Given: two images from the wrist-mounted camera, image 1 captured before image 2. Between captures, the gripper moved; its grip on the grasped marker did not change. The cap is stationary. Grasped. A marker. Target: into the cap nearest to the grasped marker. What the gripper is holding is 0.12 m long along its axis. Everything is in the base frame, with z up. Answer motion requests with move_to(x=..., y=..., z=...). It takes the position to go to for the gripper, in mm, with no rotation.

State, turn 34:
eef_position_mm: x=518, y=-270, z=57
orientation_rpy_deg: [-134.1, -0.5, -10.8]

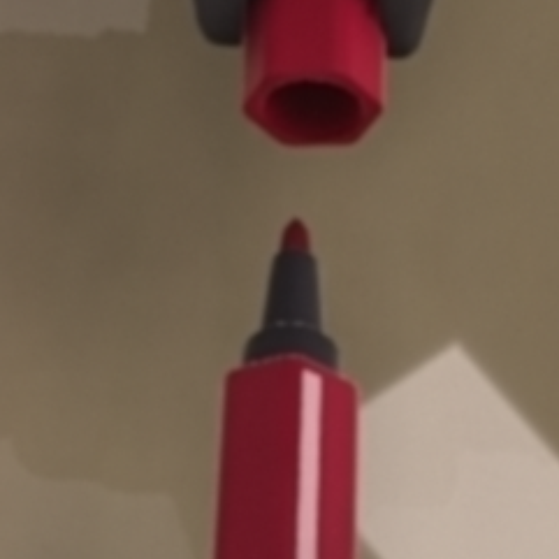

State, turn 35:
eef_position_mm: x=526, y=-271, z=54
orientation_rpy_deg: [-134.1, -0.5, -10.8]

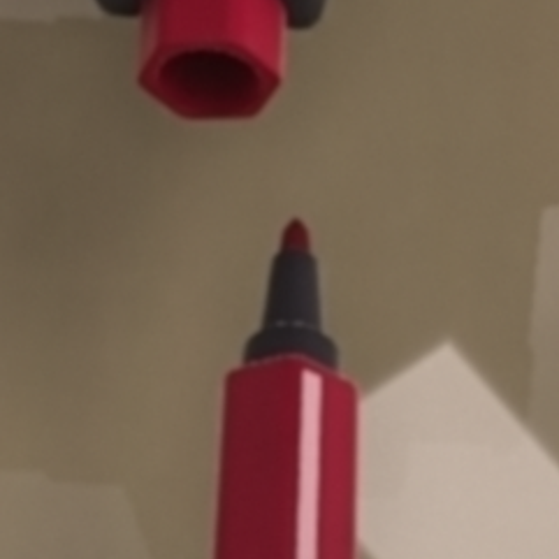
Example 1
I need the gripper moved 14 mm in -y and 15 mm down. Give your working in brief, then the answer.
Now at x=526, y=-271, z=54
Move by x=0, y=-14, z=-15
x: 526 + 0 = 526
y: -271 - 14 = -285
z: 54 - 15 = 39
=> move_to(x=526, y=-285, z=39)

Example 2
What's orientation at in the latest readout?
[-134.1, -0.5, -10.8]
